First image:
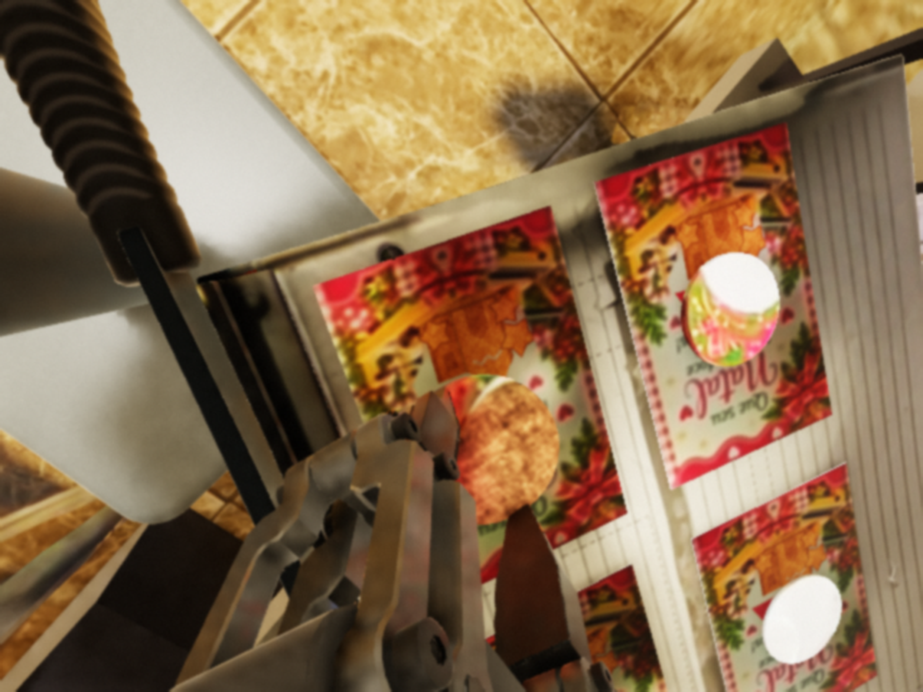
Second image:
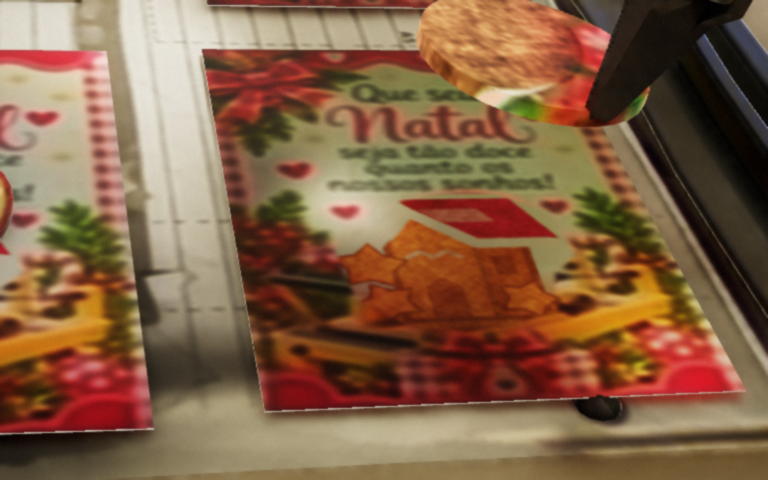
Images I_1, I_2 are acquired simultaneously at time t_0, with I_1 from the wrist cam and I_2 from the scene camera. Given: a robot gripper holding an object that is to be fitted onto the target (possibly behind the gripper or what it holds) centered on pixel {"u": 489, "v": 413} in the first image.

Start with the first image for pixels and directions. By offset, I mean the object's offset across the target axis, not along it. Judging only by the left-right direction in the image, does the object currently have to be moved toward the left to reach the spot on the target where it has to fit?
No
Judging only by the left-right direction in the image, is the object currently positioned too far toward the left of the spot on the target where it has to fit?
Yes
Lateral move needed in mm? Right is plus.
15.5 mm
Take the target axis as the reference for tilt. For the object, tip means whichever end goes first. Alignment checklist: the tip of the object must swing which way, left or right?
left
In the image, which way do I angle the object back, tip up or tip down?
Tip down
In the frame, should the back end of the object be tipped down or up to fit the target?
up
